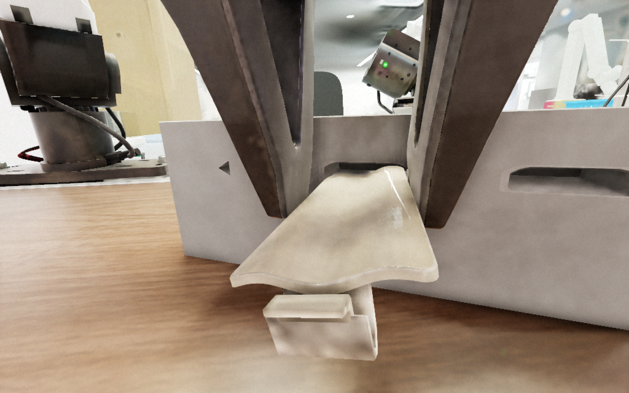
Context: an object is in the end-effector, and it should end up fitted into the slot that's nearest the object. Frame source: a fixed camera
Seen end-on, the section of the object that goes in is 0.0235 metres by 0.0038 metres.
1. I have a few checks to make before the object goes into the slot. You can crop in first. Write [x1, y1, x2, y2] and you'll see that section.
[240, 140, 470, 370]
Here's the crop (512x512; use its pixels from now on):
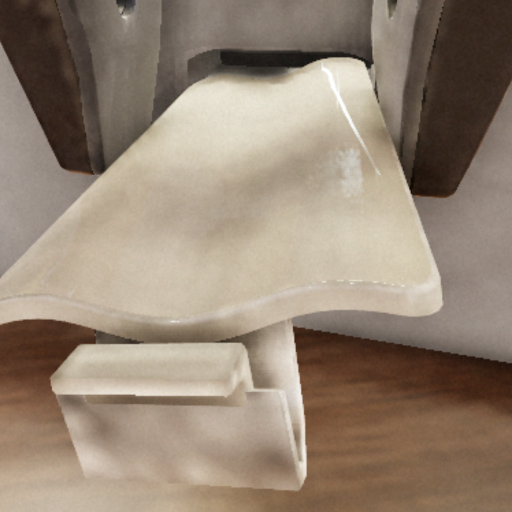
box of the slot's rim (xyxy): [187, 49, 376, 100]
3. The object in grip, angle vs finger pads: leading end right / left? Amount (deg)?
0°
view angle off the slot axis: 14°
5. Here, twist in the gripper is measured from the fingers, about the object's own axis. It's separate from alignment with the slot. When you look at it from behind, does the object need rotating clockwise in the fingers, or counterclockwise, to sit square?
clockwise
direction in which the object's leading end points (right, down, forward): [0.25, -0.29, 0.92]
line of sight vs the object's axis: 13°
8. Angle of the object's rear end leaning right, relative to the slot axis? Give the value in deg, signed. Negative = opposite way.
4
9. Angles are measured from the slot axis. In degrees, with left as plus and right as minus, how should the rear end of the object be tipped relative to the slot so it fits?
+4°
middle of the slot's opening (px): [276, 73]
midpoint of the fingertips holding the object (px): [250, 148]
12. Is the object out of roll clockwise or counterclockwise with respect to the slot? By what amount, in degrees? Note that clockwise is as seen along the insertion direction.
10° counterclockwise
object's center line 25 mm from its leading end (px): [253, 130]
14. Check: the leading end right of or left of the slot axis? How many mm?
0.0 mm
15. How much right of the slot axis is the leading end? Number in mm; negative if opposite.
0.0
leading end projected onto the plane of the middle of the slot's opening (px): [276, 74]
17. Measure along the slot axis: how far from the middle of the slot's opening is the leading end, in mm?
Unclear from nearly end-on: about 0 to 11 mm. A side view would help.
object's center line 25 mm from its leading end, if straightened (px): [237, 130]
